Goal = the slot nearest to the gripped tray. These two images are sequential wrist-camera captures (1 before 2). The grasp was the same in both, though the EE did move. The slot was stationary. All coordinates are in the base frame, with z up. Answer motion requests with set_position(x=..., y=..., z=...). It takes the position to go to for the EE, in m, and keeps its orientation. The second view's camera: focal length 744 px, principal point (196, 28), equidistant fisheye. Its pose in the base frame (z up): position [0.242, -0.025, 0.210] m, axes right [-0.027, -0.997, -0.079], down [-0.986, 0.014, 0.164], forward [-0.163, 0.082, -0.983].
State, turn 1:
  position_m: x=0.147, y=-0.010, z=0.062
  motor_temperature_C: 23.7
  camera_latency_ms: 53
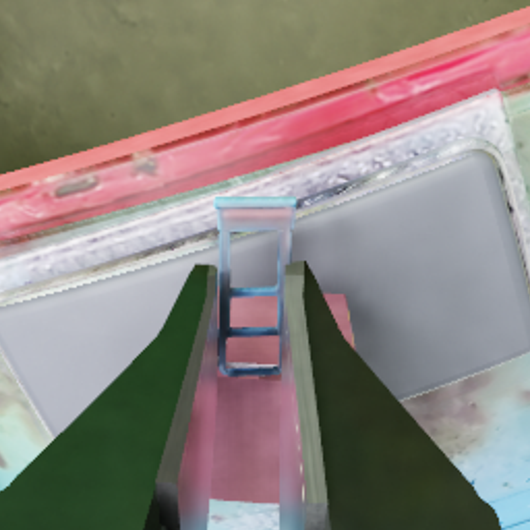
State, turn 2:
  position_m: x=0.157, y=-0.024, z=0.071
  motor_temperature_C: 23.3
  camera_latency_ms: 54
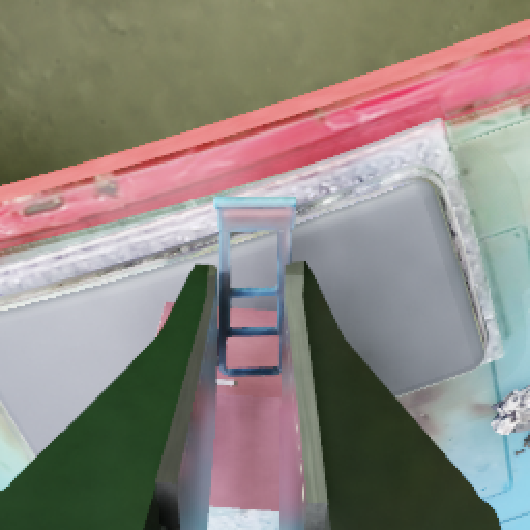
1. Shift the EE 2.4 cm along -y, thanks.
set_position(x=0.157, y=-0.048, z=0.071)
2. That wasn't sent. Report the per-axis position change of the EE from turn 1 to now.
x=0.010, y=-0.014, z=0.009
